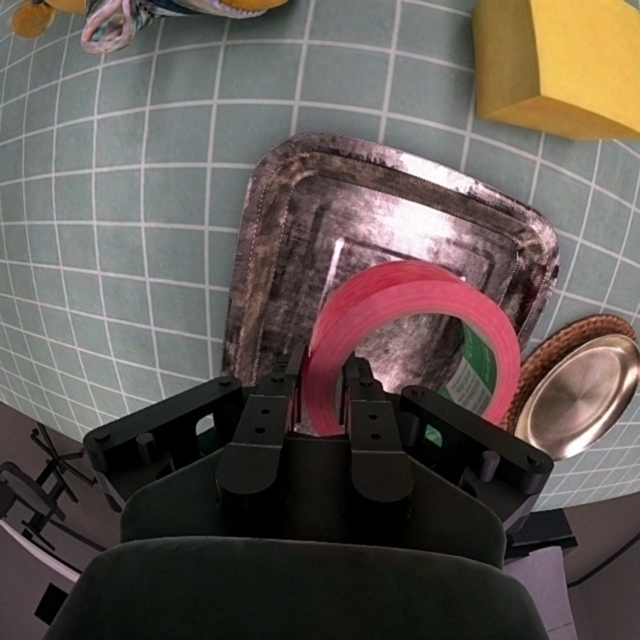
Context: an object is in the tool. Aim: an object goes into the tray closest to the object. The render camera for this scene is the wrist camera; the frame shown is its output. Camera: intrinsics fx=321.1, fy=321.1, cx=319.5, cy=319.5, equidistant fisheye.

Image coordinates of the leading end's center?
[402, 351]
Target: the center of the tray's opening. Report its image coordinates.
[368, 374]
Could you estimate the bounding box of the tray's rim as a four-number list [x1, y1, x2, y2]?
[227, 142, 558, 494]
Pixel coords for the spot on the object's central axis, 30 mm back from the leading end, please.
[413, 379]
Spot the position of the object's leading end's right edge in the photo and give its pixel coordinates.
[485, 333]
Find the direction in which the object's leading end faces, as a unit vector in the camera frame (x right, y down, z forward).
[0.04, -0.35, 0.93]
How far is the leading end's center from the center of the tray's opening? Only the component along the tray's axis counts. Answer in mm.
10.9 mm
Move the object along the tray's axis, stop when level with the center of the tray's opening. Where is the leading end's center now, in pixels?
[399, 341]
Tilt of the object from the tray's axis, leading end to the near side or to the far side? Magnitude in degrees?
Far side, 4.3 deg
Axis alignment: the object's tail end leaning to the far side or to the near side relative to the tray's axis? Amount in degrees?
Near side, 4.3 deg
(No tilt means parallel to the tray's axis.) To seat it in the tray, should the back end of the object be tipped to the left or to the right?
left
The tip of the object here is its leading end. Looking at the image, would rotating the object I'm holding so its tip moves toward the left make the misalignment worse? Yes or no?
Yes
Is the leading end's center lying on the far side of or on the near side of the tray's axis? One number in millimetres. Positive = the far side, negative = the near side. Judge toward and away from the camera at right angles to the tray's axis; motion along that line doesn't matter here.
-20.2
